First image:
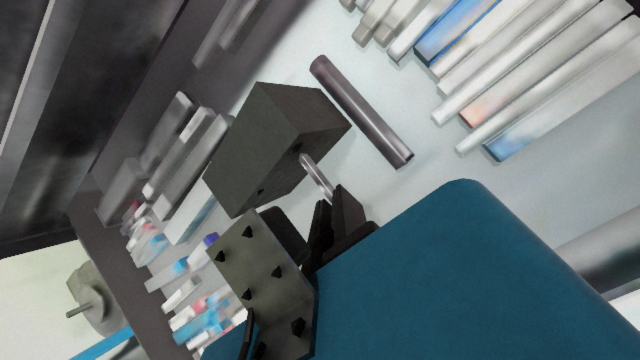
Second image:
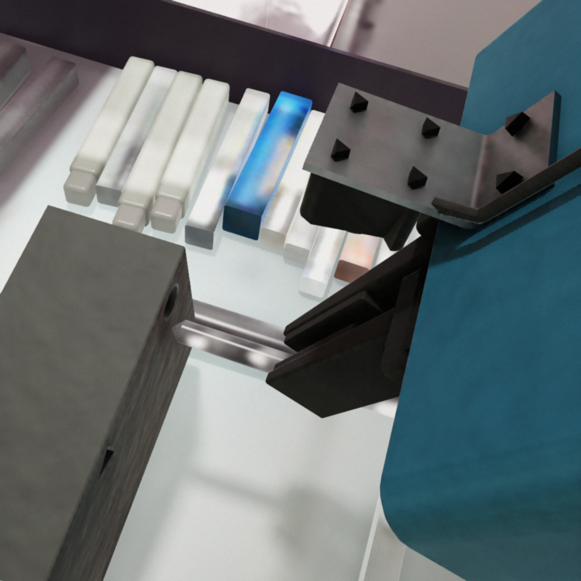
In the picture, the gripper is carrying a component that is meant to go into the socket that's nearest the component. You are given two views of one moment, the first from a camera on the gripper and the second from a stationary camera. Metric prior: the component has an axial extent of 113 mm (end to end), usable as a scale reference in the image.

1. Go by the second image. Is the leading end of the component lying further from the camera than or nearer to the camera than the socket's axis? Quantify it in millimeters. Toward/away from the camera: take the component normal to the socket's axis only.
further, 5.8 mm

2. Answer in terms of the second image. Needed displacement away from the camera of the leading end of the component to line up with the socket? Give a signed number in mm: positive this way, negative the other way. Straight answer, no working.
-5.8

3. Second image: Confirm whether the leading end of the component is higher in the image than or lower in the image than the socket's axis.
lower

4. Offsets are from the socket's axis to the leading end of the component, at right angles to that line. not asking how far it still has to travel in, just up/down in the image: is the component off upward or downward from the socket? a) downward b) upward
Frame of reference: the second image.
a

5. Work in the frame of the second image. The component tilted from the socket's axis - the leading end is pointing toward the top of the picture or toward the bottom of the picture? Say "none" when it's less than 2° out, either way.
none

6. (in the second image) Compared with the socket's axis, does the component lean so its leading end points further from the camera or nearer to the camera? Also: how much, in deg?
further, 1°

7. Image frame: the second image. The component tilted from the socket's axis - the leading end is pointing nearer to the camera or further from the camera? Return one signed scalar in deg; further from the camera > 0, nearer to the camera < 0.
1
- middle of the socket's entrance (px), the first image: [296, 148]
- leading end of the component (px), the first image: [300, 153]
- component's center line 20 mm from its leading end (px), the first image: [316, 175]
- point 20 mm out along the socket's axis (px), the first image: [314, 170]
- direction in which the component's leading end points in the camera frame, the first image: [-0.60, -0.78, 0.16]
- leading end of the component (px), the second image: [172, 328]
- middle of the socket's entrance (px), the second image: [170, 302]
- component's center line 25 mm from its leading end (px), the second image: [243, 351]
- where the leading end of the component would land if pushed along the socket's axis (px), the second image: [167, 326]
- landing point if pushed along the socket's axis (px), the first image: [298, 151]

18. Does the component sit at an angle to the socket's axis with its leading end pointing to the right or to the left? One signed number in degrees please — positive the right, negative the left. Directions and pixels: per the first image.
1
